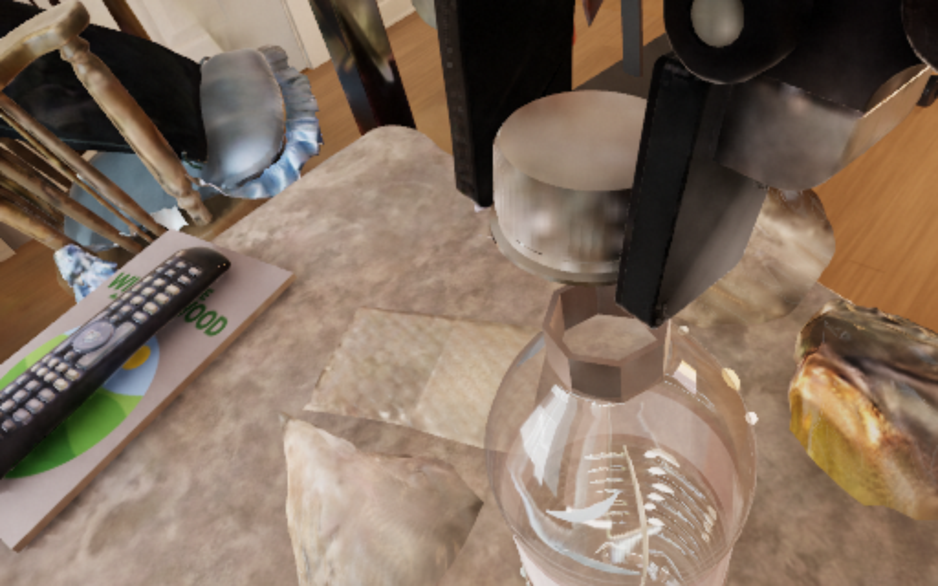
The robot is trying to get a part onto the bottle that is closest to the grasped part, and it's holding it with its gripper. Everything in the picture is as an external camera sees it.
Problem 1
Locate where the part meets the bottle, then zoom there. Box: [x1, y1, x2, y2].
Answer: [460, 90, 820, 450]
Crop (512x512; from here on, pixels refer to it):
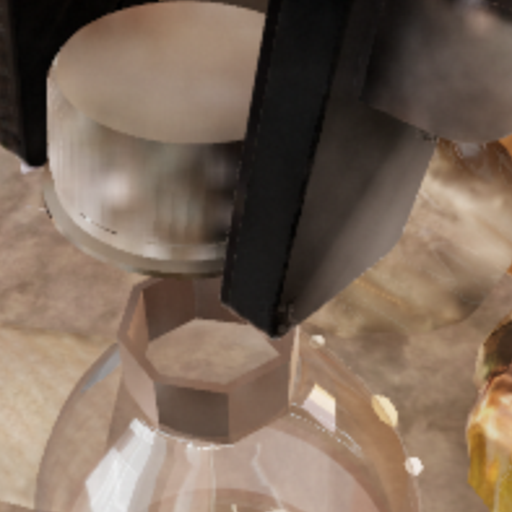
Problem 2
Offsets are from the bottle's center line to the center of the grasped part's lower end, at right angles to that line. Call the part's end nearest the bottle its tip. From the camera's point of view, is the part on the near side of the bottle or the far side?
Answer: The near side.
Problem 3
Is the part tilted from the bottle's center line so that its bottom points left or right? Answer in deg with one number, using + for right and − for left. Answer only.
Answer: -8
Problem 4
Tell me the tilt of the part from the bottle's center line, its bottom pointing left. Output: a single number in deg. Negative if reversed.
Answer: +8
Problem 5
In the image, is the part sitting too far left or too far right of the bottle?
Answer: Left
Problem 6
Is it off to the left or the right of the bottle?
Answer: left
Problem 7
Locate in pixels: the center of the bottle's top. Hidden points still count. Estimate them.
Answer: (207, 320)
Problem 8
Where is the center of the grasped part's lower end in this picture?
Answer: (176, 186)
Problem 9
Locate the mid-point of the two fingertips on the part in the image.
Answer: (180, 197)
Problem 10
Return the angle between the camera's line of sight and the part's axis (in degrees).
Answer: 51°
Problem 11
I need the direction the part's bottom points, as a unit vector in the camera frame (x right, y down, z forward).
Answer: [0.06, 0.70, 0.71]
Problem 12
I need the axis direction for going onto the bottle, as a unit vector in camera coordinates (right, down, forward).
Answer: [0.20, 0.68, 0.71]
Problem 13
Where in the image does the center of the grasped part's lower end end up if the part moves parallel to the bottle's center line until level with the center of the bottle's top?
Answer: (189, 329)
